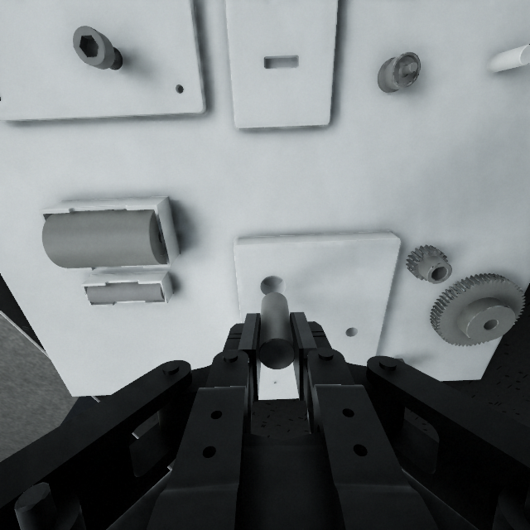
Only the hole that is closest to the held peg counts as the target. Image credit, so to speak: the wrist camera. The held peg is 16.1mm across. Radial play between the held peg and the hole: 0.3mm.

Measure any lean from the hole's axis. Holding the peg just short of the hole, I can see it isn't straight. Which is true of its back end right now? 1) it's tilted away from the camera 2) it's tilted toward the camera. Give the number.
2
